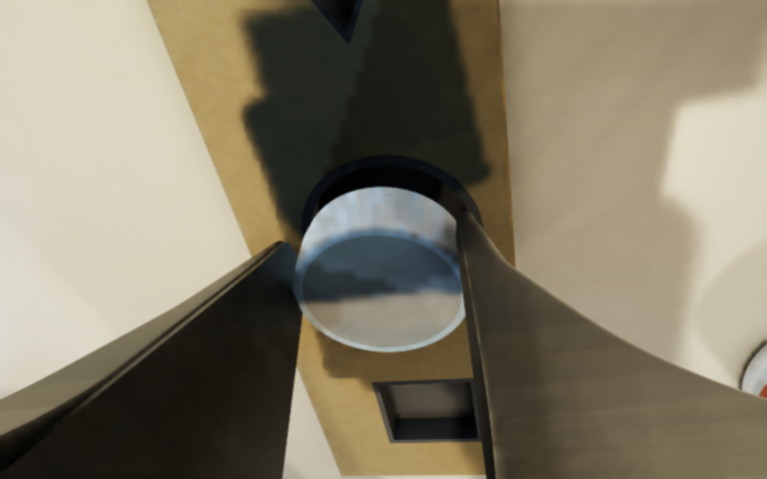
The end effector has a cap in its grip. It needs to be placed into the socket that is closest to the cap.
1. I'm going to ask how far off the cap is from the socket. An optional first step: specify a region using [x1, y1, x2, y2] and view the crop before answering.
[270, 100, 560, 390]
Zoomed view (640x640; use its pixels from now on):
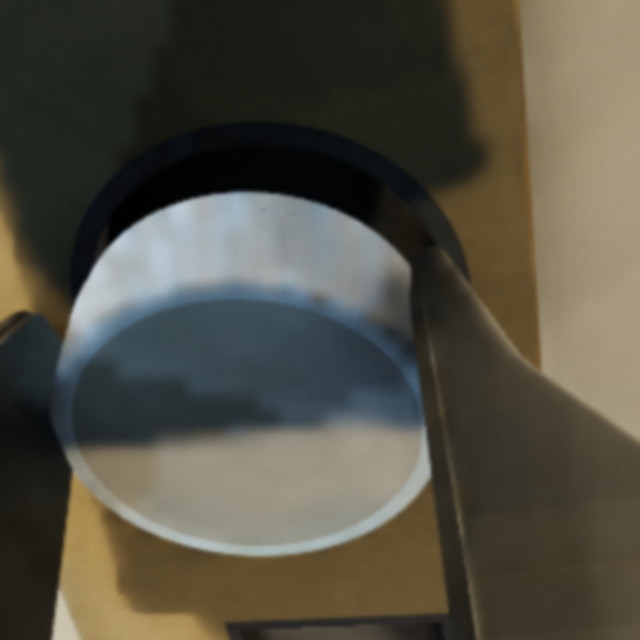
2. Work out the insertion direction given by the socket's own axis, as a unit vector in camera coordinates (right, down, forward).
[0.10, -0.58, 0.80]
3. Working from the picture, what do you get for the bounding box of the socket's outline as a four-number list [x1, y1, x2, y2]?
[92, 144, 447, 435]
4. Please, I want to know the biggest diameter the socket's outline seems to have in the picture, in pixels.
356 px
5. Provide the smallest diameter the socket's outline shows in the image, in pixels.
289 px
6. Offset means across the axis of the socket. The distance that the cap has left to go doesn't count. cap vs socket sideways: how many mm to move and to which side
0.7 mm, right
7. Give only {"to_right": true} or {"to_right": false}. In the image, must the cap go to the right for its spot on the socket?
{"to_right": true}
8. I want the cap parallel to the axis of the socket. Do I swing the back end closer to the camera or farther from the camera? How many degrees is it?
closer, 4 deg
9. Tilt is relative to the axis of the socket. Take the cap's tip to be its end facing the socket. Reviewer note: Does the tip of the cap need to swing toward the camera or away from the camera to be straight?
The tip needs to swing 4° away from the camera.
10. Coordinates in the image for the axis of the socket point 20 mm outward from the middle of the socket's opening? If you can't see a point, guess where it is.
(249, 415)
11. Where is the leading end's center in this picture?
(255, 338)
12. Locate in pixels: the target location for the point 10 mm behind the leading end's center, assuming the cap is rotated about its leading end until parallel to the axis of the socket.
(245, 397)
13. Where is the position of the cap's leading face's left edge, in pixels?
(80, 314)
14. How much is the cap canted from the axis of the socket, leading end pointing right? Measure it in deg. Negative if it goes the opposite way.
-3
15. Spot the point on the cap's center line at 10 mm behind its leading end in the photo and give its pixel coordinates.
(249, 403)
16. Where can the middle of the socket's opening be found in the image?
(267, 302)
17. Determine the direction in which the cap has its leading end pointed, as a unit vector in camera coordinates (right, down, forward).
[0.07, -0.64, 0.76]
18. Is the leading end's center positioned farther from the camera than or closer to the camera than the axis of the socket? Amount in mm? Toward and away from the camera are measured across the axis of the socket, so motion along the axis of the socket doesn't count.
closer, 2.6 mm
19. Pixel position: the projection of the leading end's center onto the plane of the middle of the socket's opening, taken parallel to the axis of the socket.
(264, 283)
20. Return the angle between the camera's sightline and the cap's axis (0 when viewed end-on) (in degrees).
42 deg
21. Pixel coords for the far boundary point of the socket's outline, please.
(246, 432)
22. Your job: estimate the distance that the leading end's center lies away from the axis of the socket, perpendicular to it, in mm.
2.7 mm
